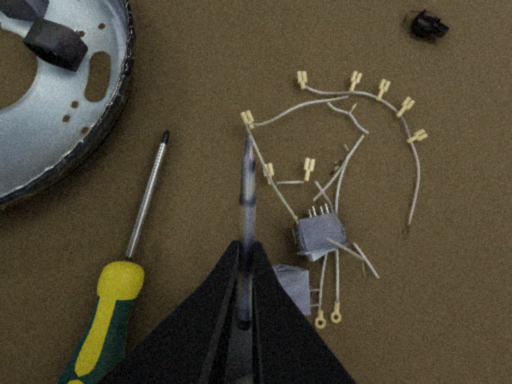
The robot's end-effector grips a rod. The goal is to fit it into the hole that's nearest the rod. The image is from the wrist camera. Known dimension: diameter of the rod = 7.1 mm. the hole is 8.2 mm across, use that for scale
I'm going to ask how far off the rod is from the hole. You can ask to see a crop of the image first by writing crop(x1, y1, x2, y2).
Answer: crop(190, 260, 290, 360)
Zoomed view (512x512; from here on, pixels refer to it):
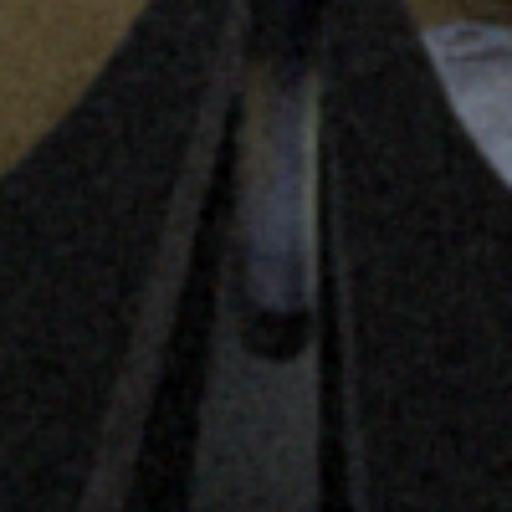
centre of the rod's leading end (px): (281, 286)
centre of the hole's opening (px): (274, 323)
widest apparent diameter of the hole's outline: 82 px
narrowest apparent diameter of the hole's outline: 72 px
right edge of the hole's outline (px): (315, 331)
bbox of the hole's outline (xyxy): [233, 287, 314, 361]
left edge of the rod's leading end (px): (246, 282)
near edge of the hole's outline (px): (268, 361)
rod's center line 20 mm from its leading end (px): (284, 140)
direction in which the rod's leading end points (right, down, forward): [-0.03, 0.91, 0.41]
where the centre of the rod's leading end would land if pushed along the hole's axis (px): (279, 300)
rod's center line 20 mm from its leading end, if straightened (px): (306, 138)
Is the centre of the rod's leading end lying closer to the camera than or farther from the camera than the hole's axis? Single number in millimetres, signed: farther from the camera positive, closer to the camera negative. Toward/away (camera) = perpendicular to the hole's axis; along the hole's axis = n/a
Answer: 2.7
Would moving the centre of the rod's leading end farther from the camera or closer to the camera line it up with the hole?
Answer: closer
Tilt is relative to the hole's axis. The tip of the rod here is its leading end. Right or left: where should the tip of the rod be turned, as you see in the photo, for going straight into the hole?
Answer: left
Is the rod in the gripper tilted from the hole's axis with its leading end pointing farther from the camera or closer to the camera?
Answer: farther
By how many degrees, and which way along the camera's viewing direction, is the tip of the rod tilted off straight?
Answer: 2° away from the camera
